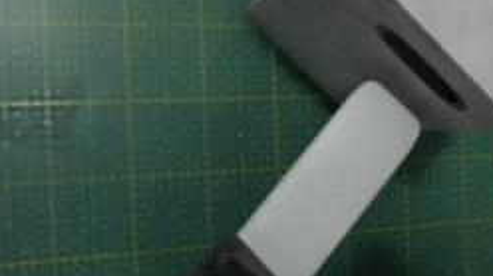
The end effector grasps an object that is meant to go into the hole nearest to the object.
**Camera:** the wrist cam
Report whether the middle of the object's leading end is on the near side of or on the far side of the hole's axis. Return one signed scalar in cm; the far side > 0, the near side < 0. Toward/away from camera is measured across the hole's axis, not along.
1.52

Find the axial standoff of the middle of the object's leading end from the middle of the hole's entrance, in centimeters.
0.48 cm

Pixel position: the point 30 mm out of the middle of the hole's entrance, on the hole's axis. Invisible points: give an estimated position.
[351, 158]

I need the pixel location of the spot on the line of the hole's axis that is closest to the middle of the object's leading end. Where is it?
[410, 82]

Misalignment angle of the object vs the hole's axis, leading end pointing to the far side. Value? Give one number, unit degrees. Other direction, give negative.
-4

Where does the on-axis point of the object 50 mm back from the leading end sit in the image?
[285, 242]

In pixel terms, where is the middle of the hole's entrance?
[421, 68]

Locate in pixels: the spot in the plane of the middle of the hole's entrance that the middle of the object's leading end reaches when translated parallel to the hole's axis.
[408, 88]

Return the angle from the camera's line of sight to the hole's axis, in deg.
65 degrees

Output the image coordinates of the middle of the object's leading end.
[398, 101]

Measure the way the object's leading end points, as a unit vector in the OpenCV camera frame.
[0.63, -0.77, 0.12]
